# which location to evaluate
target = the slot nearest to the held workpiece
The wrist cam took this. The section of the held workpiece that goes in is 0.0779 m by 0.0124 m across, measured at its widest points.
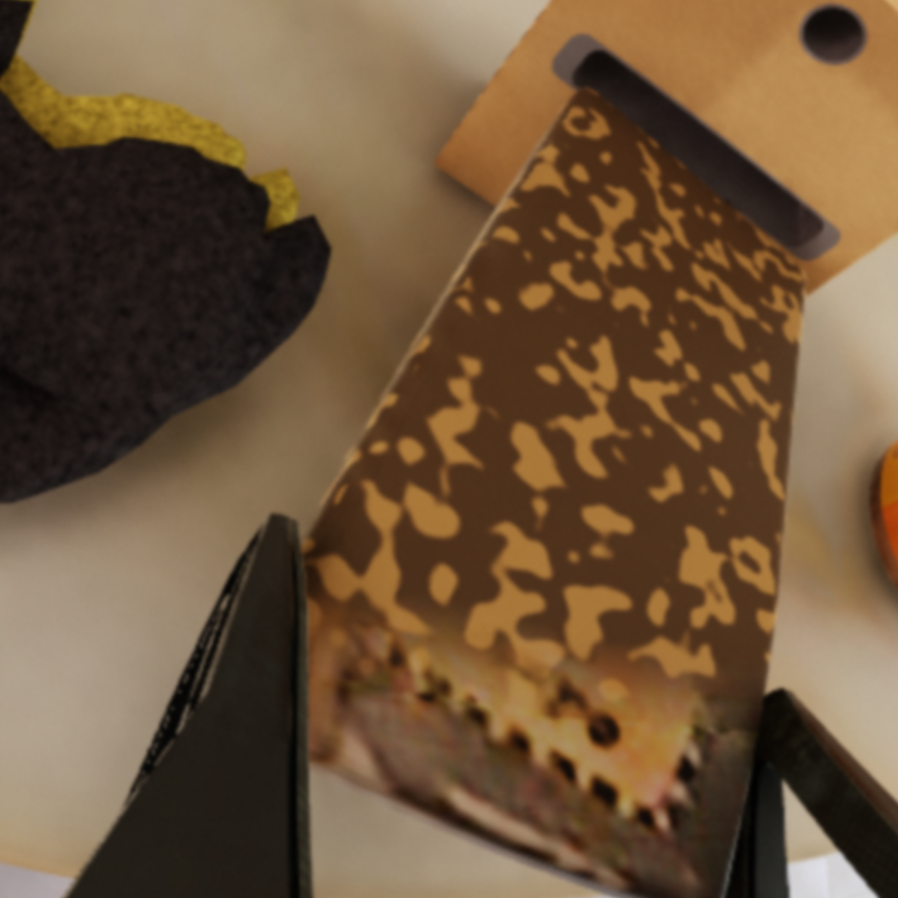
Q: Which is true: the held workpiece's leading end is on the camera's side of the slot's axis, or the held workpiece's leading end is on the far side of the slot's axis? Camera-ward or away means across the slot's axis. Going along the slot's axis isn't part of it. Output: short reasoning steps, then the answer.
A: Leading end at [690, 192], slot at [703, 153]
Gap along the axis ≈ 11.9 mm
Pushed straight in, it lands at [698, 165]
Its miss has a component of 12.9 px away from the camera
Scale that way ≈ 3.07 px/mm
Offset = 12.9 / 3.07 = 4.2 mm
Answer: far side
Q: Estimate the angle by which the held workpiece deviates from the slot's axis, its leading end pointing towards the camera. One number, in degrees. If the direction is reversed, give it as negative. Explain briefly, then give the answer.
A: Leading end at [690, 192]
50 mm back along its center line: [652, 318]
If it were straight, that would be at [651, 335]
The difference has a component of 15.7 px towards the camera
At about 3.22 px/mm, that's 15.7 / 3.22 = 4.9 mm
Its back end leans asin(4.9 / 50) = 6° that way, so its leading end points away from the camera
Answer: -6
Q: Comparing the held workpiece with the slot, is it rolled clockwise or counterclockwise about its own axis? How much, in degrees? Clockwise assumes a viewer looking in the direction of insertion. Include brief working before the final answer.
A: Across its leading end, its midline runs from [575, 95] to [794, 282]
Matched to the slot, that would run from [572, 99] to [798, 279]
So it's rolled about 2° clockwise
Answer: clockwise, 2°
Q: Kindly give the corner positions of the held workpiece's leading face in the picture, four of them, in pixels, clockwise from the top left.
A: [588, 81], [808, 272], [780, 292], [562, 109]
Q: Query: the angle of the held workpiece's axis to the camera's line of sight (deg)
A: 33°
